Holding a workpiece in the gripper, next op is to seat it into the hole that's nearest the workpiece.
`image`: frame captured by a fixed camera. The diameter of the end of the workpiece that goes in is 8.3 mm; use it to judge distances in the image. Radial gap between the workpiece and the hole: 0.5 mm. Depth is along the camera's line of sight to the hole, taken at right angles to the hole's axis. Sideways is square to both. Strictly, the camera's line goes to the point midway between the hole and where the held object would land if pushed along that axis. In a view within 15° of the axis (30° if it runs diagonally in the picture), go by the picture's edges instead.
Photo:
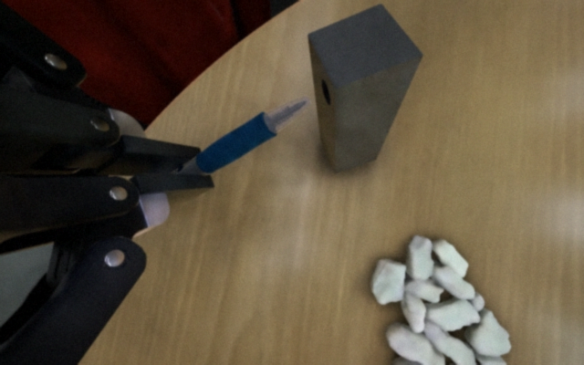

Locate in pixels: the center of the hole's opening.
(325, 92)

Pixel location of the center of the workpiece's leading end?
(309, 99)

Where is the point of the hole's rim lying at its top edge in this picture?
(322, 79)

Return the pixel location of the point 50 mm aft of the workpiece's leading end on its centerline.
(216, 157)

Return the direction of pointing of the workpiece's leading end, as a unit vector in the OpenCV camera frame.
[0.84, -0.38, -0.39]

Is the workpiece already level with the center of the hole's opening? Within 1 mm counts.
no

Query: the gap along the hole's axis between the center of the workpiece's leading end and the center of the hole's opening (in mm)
6.5 mm

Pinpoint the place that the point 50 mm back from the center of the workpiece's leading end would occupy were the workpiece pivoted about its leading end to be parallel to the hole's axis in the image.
(188, 146)

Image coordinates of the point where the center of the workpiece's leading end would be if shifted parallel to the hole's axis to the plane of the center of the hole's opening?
(325, 93)

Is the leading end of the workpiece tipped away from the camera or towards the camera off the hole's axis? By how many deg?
towards, 15.6°

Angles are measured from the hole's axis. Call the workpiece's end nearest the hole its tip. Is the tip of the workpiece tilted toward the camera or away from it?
toward

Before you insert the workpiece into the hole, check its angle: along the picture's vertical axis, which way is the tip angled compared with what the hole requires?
Up

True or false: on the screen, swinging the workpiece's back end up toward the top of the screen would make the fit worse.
False
